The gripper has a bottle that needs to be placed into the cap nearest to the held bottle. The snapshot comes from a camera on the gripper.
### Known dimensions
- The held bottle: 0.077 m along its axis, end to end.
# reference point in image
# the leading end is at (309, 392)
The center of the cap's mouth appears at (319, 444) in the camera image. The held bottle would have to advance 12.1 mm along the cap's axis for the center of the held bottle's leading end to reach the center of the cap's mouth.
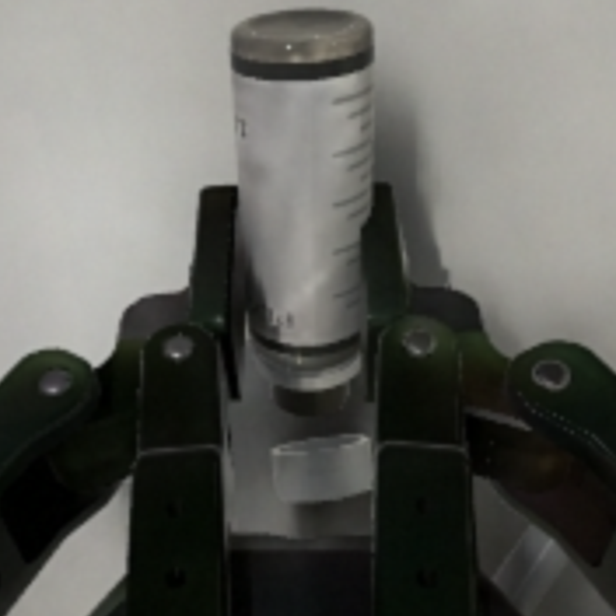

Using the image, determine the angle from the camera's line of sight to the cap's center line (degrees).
82
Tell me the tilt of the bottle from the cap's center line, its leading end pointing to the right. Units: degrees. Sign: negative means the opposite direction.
-6
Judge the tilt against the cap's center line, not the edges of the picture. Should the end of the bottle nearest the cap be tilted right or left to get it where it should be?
right
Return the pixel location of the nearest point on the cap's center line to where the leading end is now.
(311, 389)
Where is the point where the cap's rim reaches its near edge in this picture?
(320, 450)
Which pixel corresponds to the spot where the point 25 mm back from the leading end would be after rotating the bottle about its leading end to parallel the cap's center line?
(292, 274)
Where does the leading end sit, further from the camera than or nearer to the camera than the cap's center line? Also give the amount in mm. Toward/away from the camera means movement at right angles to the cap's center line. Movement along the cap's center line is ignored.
Hard to tell from this view: somewhere between 21 mm nearer and 2 mm further. I'd look again from closer, or from another side.
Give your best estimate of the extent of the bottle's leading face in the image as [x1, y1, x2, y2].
[270, 369, 349, 418]
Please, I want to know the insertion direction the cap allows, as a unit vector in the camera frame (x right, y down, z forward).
[0.14, 0.99, -0.08]
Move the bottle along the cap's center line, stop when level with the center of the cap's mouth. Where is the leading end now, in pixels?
(318, 451)
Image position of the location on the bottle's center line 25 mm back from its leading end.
(307, 290)
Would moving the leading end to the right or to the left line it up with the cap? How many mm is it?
0 mm
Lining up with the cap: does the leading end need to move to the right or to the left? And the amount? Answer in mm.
0 mm
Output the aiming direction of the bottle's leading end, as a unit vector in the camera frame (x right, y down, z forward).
[0.06, 0.87, 0.49]
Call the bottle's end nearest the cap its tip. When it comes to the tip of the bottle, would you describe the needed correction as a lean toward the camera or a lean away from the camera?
Toward
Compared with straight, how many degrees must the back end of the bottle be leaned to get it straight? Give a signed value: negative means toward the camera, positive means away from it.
+34°
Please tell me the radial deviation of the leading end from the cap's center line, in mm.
9
